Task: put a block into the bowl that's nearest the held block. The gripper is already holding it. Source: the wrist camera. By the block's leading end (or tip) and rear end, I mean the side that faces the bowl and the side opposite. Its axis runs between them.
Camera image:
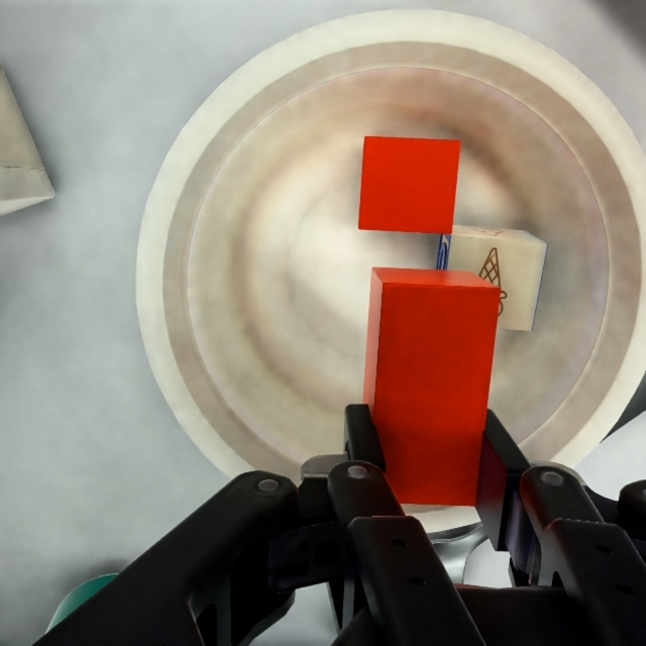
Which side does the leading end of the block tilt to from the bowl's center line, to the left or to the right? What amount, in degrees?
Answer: 0°

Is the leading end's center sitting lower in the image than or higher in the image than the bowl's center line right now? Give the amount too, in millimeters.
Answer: lower, 20.2 mm

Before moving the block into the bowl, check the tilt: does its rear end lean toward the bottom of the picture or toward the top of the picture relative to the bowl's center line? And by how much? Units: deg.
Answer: 0°

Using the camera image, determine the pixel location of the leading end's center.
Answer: (412, 365)

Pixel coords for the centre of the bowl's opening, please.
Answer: (403, 299)

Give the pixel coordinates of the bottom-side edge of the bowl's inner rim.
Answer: (396, 515)

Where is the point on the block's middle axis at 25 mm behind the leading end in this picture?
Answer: (428, 394)

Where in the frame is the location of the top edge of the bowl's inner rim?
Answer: (411, 39)

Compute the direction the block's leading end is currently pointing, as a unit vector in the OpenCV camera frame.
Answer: [-0.02, -0.23, 0.97]

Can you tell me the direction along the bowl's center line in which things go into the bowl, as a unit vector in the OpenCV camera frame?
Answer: [-0.02, -0.23, 0.97]

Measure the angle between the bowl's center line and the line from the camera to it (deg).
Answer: 14°

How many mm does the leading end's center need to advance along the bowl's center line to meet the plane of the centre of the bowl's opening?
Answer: Unclear when looking along the axis: roughly 0 to 13 mm. A side view would settle it.

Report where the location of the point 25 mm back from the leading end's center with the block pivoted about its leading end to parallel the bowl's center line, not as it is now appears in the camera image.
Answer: (428, 395)

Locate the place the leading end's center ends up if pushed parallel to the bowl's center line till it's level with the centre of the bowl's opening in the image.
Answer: (412, 365)
